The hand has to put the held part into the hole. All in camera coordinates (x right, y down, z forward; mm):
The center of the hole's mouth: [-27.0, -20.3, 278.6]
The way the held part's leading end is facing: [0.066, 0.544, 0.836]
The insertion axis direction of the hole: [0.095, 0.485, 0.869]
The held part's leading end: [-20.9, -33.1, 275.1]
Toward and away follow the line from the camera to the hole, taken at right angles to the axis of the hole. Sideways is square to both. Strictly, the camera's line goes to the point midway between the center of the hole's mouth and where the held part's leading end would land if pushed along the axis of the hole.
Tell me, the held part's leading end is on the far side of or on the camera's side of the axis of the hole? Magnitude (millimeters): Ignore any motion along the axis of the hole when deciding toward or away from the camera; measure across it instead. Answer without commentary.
far side, 7.2 mm

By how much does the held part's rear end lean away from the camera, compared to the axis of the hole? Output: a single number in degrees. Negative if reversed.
3

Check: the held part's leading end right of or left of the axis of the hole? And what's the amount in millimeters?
right, 9.3 mm

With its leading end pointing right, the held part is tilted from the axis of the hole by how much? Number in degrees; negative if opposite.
-3
